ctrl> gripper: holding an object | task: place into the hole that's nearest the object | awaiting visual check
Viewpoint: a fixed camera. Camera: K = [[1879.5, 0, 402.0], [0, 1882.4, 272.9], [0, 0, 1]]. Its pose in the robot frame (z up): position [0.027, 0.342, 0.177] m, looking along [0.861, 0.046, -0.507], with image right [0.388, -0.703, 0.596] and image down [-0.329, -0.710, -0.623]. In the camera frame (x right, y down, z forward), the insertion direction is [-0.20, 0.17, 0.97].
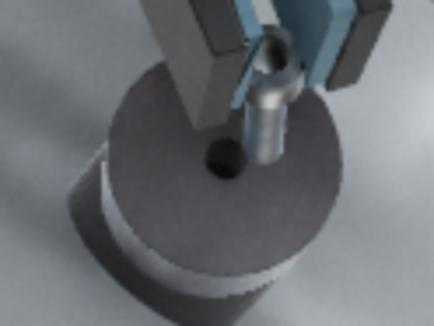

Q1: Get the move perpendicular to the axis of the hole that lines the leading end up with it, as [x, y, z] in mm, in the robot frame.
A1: [-1.2, 3.7, -0.8]

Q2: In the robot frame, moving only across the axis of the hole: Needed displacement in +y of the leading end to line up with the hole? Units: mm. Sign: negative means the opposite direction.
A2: +3.7

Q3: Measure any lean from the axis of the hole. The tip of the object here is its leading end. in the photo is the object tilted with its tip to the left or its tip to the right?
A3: right

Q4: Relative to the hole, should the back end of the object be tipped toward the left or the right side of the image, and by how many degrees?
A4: Toward the right side, 5 degrees

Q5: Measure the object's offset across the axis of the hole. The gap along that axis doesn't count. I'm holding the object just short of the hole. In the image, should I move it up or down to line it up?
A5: up

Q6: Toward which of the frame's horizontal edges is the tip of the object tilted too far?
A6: Toward the bottom edge

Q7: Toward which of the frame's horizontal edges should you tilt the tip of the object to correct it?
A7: Toward the top edge

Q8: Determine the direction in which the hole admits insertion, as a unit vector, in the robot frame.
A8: [0.70, 0.06, -0.71]

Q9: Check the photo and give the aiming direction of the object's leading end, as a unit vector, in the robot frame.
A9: [0.61, -0.18, -0.77]

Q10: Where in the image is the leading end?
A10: [262, 148]

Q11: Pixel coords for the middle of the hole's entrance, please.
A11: [226, 158]

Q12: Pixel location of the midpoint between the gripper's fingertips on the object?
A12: [287, 64]

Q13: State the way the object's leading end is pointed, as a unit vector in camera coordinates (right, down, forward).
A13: [-0.10, 0.40, 0.91]

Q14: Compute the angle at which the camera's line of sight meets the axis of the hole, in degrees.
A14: 15°

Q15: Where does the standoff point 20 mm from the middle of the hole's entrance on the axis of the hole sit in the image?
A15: [241, 125]

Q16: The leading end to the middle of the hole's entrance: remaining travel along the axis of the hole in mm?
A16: Can't tell exactly from nearly end-on: roughly 9 to 38 mm. A look from the side would help.

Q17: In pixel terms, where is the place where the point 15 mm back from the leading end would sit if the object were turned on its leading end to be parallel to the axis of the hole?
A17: [277, 122]

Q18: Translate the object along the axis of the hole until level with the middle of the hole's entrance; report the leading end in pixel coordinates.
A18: [250, 170]

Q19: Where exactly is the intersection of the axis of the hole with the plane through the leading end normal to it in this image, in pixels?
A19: [237, 135]
